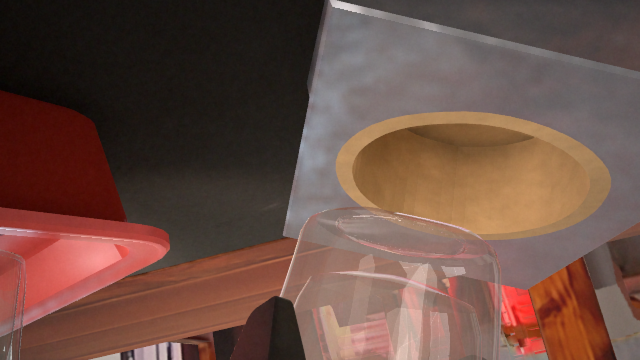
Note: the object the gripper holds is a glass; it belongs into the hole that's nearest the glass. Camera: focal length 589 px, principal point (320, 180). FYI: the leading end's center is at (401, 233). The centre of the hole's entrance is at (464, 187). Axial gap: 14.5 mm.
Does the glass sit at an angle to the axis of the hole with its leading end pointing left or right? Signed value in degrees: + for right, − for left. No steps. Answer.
3
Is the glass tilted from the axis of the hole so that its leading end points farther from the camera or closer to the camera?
Closer
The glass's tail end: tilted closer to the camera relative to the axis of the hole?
No
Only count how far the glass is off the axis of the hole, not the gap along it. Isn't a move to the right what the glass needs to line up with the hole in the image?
Yes
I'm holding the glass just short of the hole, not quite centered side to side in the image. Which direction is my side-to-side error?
Leftward.
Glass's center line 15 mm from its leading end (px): (390, 296)
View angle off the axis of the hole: 62 deg
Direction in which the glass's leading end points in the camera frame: [0.21, -0.92, 0.32]
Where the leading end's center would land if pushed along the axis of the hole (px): (408, 180)
